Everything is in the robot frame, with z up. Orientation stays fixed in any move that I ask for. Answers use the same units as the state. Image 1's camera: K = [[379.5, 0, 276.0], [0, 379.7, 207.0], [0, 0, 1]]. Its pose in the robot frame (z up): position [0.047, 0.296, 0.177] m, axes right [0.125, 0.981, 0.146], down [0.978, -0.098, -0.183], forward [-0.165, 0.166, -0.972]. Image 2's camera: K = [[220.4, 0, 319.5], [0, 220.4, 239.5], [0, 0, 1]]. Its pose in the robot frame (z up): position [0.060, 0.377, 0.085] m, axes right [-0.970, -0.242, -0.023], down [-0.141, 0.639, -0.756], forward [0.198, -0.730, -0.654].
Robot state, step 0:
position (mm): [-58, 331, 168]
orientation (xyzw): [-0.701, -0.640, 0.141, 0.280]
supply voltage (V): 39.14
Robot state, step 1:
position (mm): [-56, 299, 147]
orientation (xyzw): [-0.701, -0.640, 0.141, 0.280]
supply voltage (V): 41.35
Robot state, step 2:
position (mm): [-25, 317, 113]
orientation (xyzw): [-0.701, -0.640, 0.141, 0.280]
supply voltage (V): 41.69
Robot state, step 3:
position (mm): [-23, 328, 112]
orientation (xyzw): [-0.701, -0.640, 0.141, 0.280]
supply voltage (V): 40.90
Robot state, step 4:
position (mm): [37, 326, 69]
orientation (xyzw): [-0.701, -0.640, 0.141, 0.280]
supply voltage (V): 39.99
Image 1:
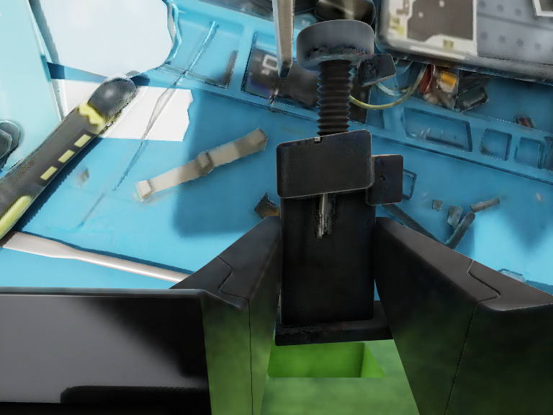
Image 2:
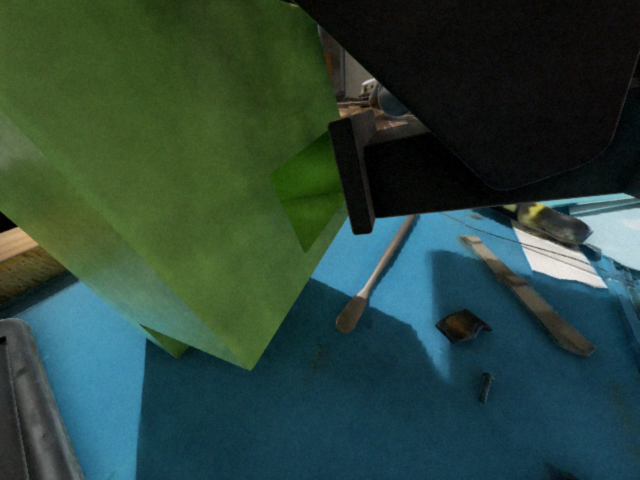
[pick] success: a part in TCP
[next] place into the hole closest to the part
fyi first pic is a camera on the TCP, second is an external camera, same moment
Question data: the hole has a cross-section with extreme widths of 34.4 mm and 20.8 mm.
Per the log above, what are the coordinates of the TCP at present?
[37, 326, 69]
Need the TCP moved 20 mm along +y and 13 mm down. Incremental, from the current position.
[0, 20, -13]
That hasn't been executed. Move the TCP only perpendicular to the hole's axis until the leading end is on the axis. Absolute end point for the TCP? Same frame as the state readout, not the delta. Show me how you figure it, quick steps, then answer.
Now at [37, 326, 69]
Move by [-1, -1, -3]
x: 37 - 1 = 36
y: 326 - 1 = 325
z: 69 - 3 = 66
Answer: [36, 325, 66]
